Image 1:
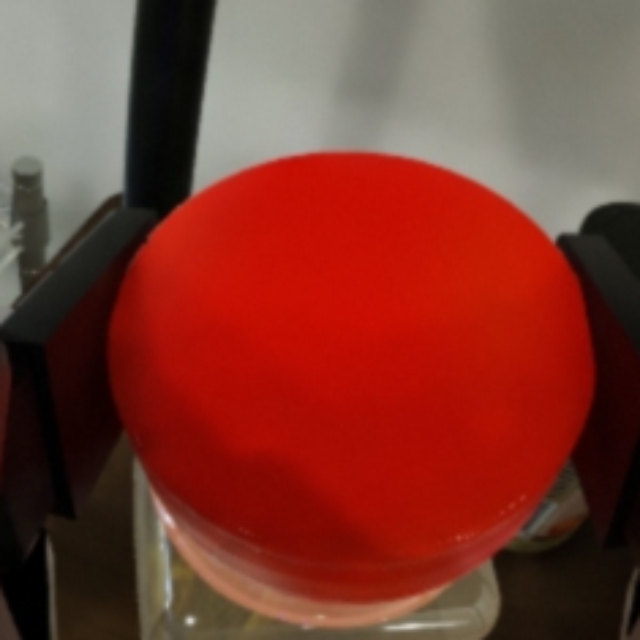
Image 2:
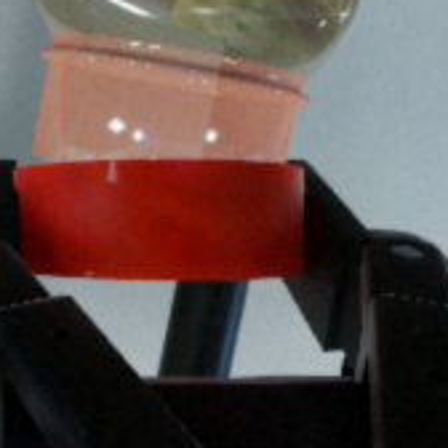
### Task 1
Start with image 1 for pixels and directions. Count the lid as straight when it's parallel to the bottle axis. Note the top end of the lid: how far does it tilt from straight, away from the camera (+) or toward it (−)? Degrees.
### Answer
-11°
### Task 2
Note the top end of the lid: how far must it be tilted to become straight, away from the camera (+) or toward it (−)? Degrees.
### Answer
11°
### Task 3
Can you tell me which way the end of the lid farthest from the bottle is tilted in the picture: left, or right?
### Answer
Left
